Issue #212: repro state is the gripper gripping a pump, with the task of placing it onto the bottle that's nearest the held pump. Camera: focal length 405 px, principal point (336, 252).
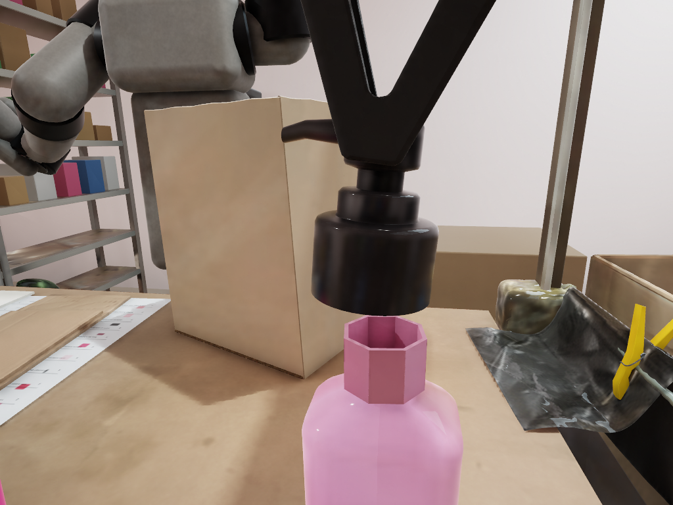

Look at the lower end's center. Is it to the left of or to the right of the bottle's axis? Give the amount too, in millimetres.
4.7 mm left
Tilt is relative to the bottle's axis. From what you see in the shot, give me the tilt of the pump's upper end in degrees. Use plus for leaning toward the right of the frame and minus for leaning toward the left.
4.4°
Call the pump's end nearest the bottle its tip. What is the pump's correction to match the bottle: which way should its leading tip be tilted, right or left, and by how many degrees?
Right, 4.4 degrees
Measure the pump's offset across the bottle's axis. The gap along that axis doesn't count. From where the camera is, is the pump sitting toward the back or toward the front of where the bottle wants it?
front
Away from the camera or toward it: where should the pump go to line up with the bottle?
Away from it
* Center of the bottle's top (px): (384, 331)
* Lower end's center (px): (369, 292)
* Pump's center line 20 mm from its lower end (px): (375, 226)
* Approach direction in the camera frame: [0.01, 0.97, 0.25]
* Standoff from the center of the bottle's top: 19.8 mm
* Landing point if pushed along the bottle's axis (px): (369, 352)
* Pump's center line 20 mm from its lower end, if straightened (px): (370, 226)
